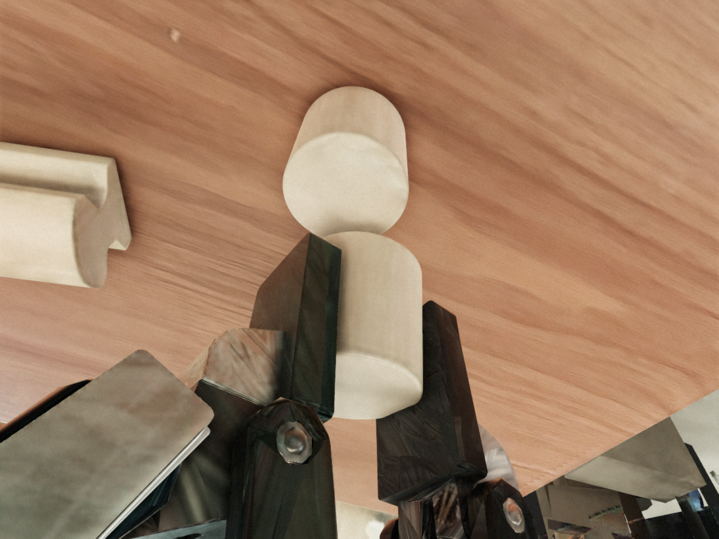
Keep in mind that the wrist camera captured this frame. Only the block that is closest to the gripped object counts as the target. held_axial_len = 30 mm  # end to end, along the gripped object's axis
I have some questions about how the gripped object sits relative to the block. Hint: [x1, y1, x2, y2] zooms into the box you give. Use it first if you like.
[150, 30, 590, 470]
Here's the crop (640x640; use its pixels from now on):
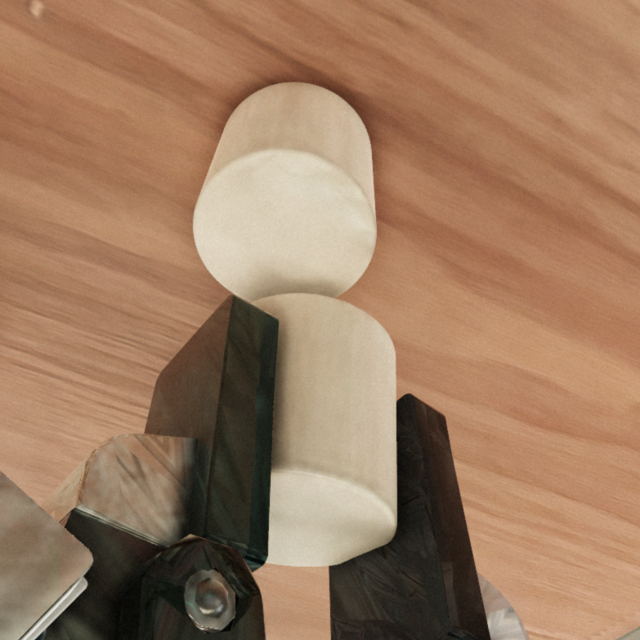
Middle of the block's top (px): [284, 238]
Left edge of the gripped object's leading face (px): [218, 344]
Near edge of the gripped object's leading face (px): [313, 290]
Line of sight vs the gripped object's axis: 50°
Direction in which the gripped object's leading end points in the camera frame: [0.08, -0.75, 0.65]
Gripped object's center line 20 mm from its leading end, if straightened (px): [301, 448]
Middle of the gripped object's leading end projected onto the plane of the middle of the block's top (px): [308, 322]
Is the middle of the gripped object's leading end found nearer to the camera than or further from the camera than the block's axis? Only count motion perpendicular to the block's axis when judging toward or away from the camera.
Further
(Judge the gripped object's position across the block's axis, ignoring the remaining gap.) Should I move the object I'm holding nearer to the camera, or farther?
I should move it nearer.
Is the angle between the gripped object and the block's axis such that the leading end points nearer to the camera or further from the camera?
Nearer
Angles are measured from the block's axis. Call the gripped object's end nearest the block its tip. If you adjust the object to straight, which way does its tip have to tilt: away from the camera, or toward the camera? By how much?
Away from the camera, 8 degrees
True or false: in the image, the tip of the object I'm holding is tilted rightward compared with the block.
True
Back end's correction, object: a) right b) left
a
